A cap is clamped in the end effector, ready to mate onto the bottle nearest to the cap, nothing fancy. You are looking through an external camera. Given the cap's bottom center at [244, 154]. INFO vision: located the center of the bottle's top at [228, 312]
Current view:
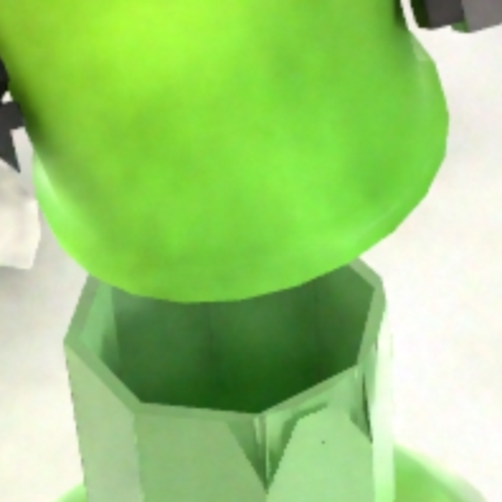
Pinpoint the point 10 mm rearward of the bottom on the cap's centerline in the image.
[220, 68]
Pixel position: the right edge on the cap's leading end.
[451, 115]
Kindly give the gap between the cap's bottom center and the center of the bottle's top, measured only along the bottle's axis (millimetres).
17.3 mm
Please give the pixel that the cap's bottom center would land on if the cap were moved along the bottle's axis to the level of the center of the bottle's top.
[256, 302]
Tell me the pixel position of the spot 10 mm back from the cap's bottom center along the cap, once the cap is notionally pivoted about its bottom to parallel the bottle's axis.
[236, 60]
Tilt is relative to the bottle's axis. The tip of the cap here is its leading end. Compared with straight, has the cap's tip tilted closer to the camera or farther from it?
Farther from the camera.
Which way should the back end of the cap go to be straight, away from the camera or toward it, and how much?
Away from the camera, 4.2 degrees.
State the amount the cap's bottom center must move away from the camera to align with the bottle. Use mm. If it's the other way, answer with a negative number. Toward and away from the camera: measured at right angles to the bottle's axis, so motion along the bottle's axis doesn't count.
-1.1
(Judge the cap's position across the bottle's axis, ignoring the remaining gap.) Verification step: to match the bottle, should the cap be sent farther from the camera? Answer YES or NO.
NO
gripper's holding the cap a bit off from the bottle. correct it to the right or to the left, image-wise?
to the left
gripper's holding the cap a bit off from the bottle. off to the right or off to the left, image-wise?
to the right
